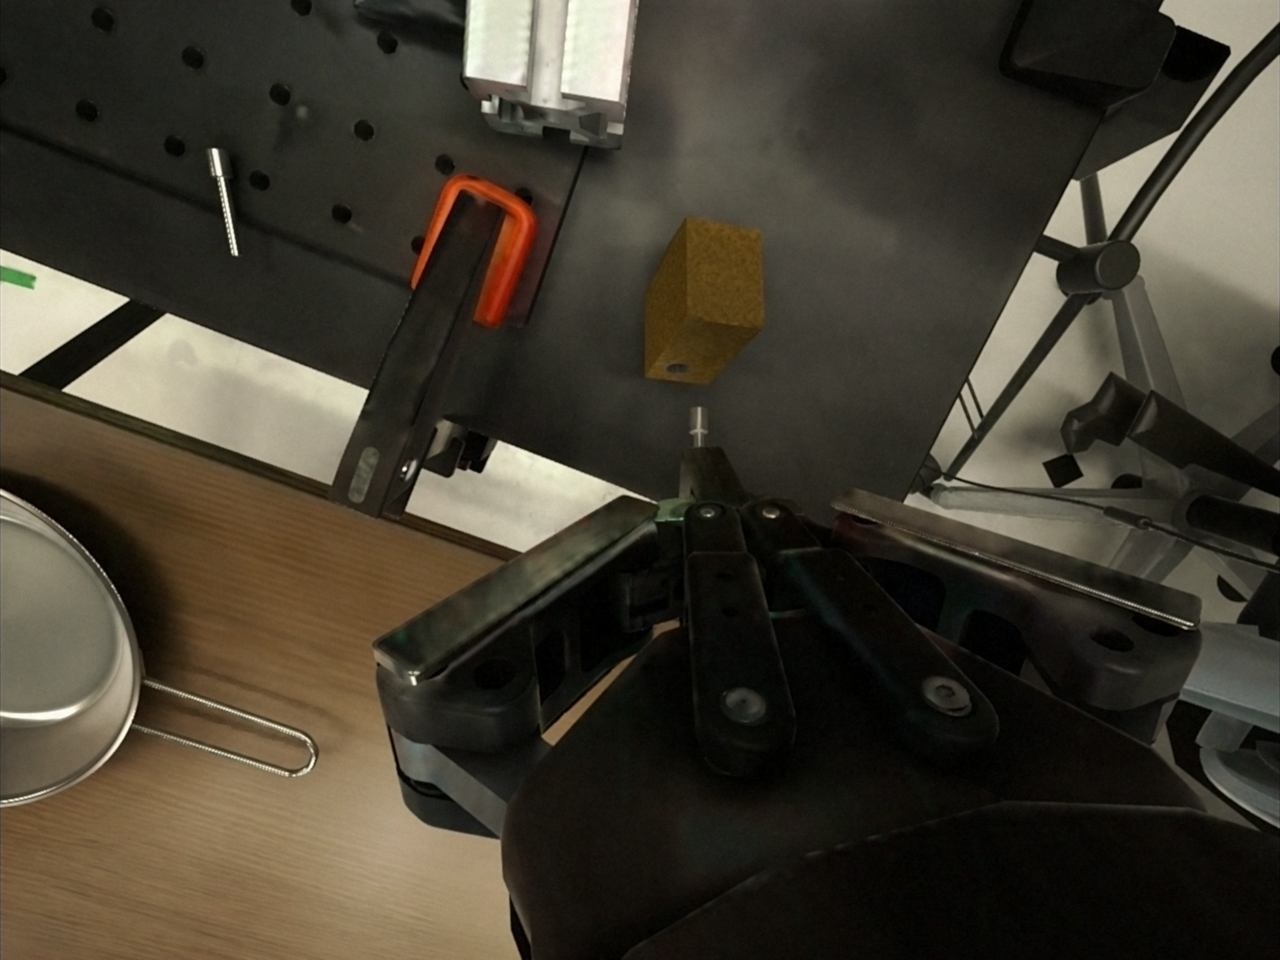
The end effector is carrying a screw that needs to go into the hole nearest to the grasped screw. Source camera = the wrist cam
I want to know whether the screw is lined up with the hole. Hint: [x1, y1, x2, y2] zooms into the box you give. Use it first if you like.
[640, 330, 770, 460]
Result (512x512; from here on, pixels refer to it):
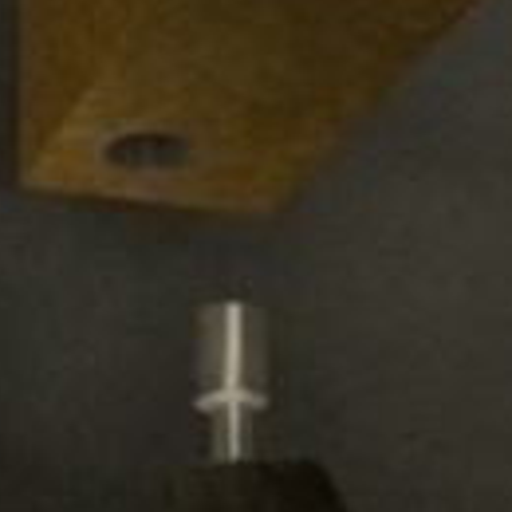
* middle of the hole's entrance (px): (148, 151)
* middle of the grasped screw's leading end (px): (229, 312)
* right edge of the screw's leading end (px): (265, 311)
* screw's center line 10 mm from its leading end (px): (231, 437)
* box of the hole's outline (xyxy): [102, 132, 195, 170]
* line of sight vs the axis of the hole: 66 degrees
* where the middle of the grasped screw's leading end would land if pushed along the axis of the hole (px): (227, 161)
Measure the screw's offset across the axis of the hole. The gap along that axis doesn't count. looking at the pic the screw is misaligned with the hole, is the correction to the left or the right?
to the left
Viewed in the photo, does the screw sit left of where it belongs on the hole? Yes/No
No
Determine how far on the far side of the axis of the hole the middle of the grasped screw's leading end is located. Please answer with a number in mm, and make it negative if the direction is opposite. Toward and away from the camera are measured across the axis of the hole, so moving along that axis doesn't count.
2.3
